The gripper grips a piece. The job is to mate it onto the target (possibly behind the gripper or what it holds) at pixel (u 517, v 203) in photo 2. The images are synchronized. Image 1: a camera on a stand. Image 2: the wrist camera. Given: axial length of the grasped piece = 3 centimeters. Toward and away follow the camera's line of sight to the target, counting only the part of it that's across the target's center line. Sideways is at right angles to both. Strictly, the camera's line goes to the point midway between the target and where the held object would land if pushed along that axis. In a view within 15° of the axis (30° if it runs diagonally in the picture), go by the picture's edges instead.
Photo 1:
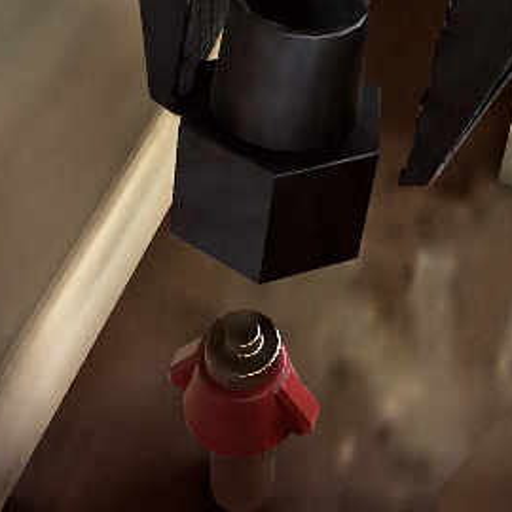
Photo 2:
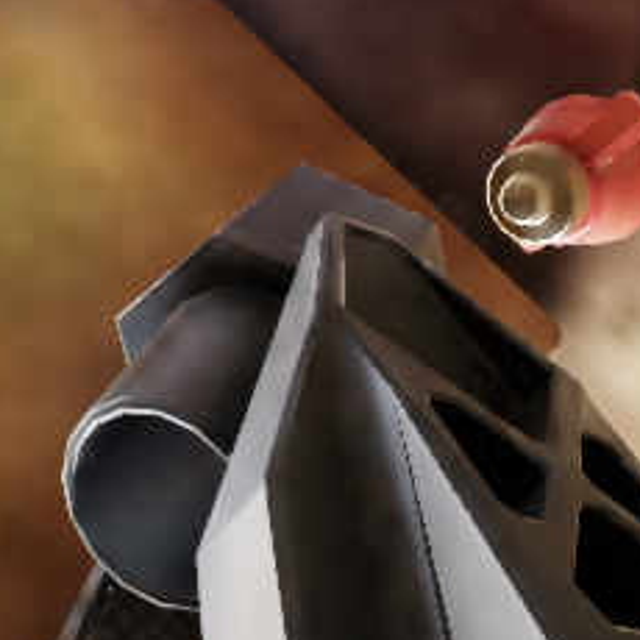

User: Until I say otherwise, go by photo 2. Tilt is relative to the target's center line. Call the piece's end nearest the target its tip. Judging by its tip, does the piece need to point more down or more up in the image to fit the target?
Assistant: down
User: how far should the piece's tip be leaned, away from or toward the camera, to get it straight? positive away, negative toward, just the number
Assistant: -5°
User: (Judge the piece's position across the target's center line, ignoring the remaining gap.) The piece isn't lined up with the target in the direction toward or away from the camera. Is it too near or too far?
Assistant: Too far
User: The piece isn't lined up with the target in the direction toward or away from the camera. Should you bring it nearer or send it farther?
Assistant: Nearer
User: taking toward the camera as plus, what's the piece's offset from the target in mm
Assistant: -4.0 mm
